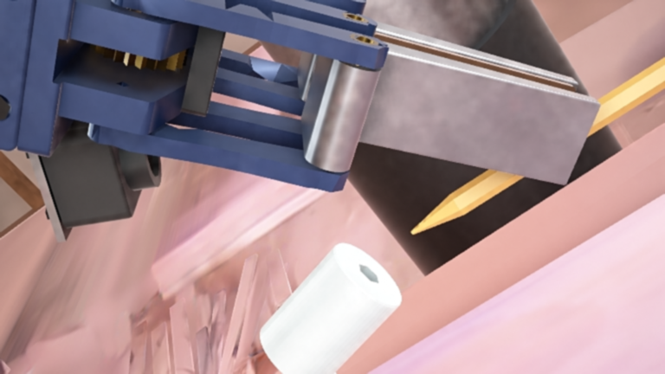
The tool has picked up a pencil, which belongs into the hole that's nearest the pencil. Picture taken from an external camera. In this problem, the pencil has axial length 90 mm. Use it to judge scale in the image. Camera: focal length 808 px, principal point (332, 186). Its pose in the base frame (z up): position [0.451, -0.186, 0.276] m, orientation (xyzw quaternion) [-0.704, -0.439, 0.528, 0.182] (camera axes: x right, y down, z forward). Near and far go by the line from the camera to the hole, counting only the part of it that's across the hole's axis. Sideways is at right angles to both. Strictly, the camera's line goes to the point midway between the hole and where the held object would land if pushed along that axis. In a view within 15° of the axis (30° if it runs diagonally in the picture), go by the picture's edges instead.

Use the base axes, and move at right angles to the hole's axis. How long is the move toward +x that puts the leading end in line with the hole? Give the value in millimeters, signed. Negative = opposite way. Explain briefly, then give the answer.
Move to the right ≈ -1.0 mm, along [0.43, 0.24, -0.87]
Move further from the camera ≈ 2.6 mm, along [-0.90, 0.11, -0.41]
x: -1.0 × 0.43 + 2.6 × -0.9 = -2.8 mm
Final answer: -2.8
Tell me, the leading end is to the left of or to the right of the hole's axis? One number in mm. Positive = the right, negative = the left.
1.0
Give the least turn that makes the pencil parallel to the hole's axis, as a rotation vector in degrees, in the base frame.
[16, 0, 0]
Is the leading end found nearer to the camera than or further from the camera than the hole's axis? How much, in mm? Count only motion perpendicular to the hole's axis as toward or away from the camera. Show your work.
Leading end at (411, 233), hole at (368, 273)
Gap along the axis ≈ 17.3 mm
Pushed straight in, it lands at (369, 278)
Its miss has a component of 3.3 px nearer to the camera
Scale that way ≈ 1.29 px/mm
Offset = 3.3 / 1.29 = 2.6 mm
Final answer: Nearer, 2.6 mm
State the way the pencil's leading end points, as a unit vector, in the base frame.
[0.01, -1.00, 0.01]
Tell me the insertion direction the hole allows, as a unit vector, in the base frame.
[0.00, -0.96, -0.27]
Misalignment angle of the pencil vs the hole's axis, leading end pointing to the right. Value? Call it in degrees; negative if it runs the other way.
-14
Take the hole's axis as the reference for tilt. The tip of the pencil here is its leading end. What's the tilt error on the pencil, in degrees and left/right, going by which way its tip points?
14° left
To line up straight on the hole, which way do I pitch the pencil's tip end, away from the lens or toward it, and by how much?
Away from the lens, 7°
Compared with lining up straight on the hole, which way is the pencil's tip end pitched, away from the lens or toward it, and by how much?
Toward the lens, 7°
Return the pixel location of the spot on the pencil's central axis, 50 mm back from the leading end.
(579, 126)
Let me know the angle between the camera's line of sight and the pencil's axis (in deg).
82°
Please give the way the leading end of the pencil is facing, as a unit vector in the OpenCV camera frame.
[-0.82, 0.54, 0.20]
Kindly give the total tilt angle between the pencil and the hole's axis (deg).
16°
